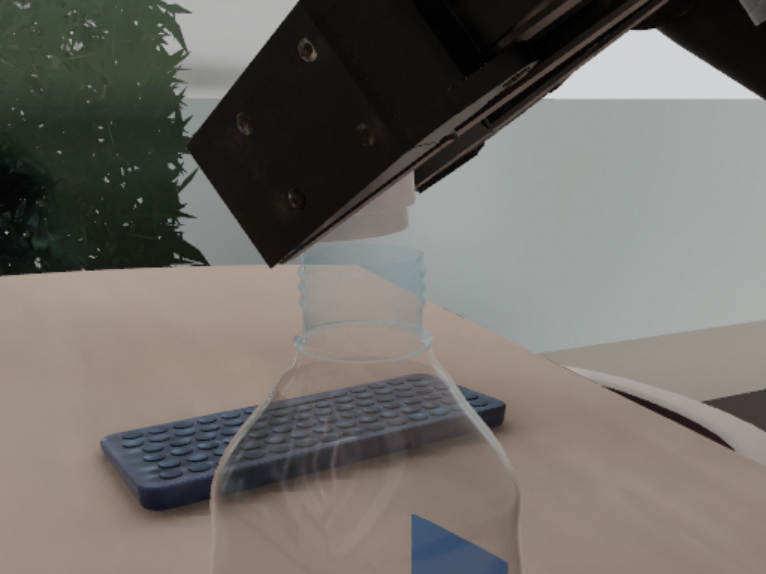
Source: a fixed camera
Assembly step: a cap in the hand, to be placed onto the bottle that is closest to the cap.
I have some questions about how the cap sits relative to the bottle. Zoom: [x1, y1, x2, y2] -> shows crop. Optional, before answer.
[140, 60, 460, 380]
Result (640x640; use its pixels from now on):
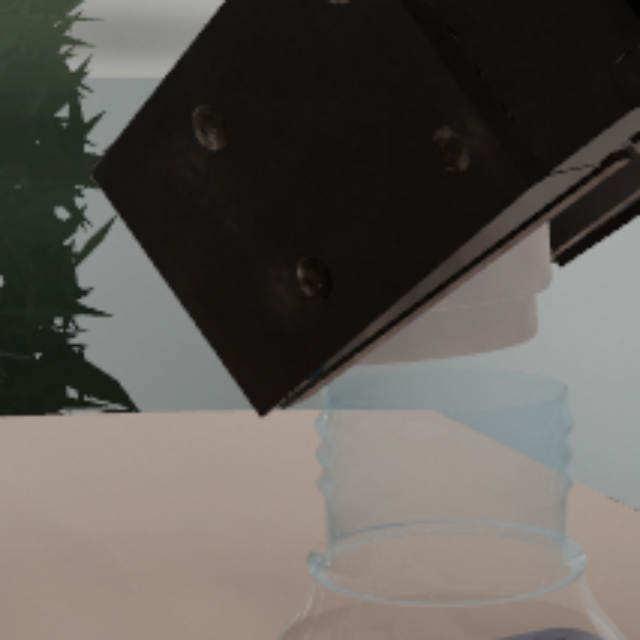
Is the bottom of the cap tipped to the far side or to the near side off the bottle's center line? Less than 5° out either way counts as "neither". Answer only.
neither
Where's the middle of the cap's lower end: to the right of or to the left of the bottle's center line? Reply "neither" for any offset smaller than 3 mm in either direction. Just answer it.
left
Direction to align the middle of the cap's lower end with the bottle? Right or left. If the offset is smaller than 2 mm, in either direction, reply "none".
right
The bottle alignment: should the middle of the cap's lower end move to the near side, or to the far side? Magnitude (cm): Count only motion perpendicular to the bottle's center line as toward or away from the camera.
far side, 0.75 cm
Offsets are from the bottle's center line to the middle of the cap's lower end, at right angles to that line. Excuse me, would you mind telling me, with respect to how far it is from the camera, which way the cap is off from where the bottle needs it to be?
Too near the camera
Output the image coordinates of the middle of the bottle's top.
[445, 409]
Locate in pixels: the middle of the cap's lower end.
[388, 344]
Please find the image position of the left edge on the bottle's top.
[314, 410]
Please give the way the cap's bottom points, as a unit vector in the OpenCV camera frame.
[0.06, 0.98, 0.19]
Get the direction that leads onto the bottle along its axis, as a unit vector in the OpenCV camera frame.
[0.01, 0.98, 0.21]
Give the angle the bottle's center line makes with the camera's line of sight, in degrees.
79.4°
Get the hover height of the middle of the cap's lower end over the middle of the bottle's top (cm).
0.79 cm
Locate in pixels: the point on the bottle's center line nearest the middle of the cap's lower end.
[444, 333]
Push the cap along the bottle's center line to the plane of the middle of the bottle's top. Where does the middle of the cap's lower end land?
[390, 423]
